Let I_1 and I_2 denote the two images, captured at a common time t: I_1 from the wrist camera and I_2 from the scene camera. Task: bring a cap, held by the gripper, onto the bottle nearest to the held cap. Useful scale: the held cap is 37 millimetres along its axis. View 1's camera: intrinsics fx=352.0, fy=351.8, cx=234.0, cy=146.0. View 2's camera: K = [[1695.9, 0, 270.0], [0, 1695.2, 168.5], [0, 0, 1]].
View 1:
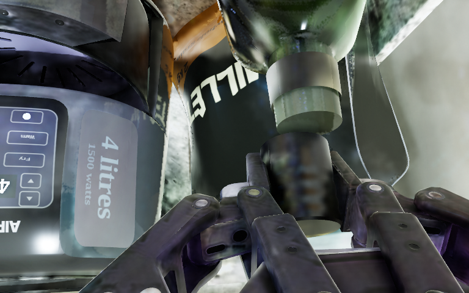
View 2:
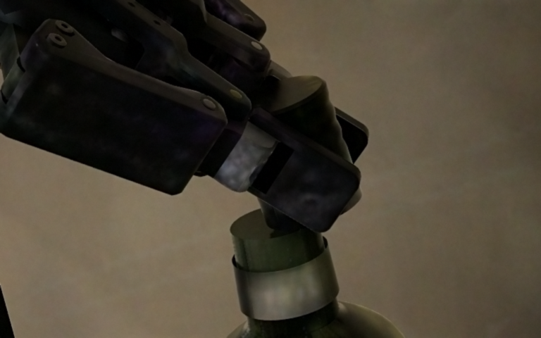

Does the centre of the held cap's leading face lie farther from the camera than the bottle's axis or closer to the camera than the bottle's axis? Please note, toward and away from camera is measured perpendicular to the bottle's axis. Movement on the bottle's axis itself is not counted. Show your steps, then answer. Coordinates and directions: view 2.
View 2: leading end at (313, 206), bottle at (273, 221)
View 1: leading end at (293, 148), bottle at (309, 125)
Let g be the gap along the axis, d the offset away from view 2's camera, and s the offset to the right in view 2
s ≈ 13.1 mm
In view 2 it looks 1.7 mm out along the axis: 0.93 g + 0.36 d = 1.7
In view 1 it looks -8.3 mm across the axis (right is positive): 1.0 d - 0.06 s = -8.3
Solving: g = 4.7 mm, d = -7.5 mm
=> Closer
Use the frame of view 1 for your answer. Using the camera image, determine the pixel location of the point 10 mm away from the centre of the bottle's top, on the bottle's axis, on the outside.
(312, 147)
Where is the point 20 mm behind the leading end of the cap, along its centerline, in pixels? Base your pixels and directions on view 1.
(299, 189)
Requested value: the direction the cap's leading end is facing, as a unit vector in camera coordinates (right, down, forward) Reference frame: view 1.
[-0.04, -0.88, 0.47]
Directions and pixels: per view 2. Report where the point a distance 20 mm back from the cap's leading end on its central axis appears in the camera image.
(293, 147)
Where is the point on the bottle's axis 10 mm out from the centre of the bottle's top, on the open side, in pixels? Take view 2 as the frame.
(267, 191)
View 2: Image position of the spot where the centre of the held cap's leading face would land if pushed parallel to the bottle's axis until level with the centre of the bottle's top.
(316, 221)
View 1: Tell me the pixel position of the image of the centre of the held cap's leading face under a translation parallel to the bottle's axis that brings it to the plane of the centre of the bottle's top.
(292, 139)
